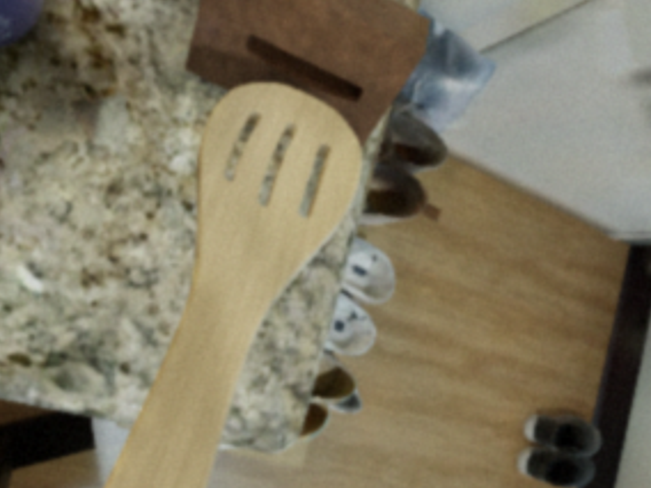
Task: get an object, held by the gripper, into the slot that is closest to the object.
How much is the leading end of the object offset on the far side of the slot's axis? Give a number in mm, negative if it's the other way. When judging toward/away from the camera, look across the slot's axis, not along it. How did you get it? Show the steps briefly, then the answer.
Leading end at (305, 98), slot at (303, 71)
Gap along the axis ≈ 22.7 mm
Pushed straight in, it lands at (317, 70)
Its miss has a component of 6.5 px closer to the camera
Scale that way ≈ 2.03 px/mm
Offset = 6.5 / 2.03 = 3.2 mm
Final answer: -3.2
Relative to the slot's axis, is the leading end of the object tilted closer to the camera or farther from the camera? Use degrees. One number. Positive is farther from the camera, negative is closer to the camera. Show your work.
If it were straight, the object would be seen about 34° from end-on
It's seen about 30° from end-on
Its back end leans 34 - 30 = 4° closer to the camera, so its leading end points farther from the camera
Final answer: 4
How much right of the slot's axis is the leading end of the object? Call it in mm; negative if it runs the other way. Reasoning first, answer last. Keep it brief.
Leading end at (305, 98), slot at (303, 71)
Gap along the axis ≈ 22.7 mm
Pushed straight in, it lands at (317, 70)
Its miss has a component of 12.5 px right
Scale that way ≈ 2.26 px/mm
Offset = 12.5 / 2.26 = 5.5 mm
Final answer: 5.5
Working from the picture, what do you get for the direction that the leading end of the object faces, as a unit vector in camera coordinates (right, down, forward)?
[0.24, -0.69, 0.68]
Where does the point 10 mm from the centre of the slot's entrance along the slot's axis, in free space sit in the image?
(298, 83)
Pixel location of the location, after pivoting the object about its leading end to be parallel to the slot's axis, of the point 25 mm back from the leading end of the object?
(291, 134)
